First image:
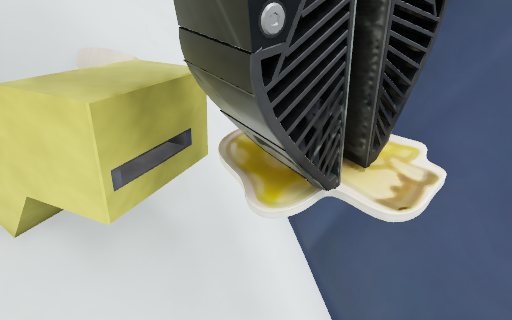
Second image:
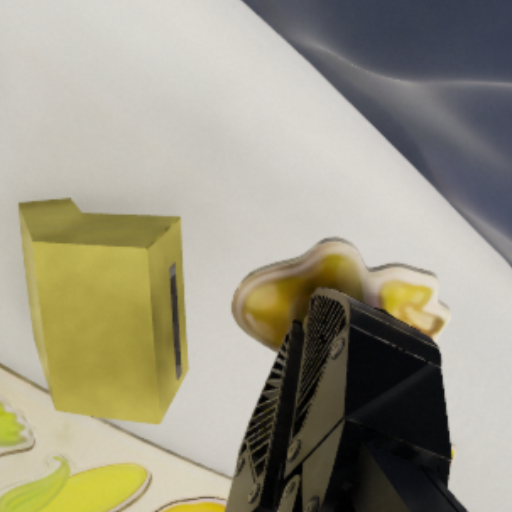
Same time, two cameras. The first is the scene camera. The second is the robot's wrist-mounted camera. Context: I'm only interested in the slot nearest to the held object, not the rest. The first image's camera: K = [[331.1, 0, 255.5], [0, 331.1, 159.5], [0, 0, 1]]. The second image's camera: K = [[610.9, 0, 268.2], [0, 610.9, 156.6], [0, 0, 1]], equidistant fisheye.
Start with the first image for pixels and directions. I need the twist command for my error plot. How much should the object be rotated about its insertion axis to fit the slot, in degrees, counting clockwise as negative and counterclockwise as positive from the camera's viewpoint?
-12°

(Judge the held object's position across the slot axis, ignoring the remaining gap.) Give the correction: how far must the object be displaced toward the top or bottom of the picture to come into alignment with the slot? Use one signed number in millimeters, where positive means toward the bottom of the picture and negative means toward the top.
+9.4 mm

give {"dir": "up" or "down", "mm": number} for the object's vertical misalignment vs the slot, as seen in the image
{"dir": "up", "mm": 9.4}

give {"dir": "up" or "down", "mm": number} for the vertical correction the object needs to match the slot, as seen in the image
{"dir": "down", "mm": 9.4}

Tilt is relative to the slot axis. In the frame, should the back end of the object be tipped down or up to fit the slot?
down

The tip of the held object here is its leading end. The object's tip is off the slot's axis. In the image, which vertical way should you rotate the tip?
Up

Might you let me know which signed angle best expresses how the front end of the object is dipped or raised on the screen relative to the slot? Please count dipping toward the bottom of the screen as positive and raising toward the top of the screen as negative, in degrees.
+2°

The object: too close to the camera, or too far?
Too far

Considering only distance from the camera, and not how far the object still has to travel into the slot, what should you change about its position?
Move it closer to the camera

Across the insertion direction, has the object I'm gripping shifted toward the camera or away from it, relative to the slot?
It has shifted away from the camera.
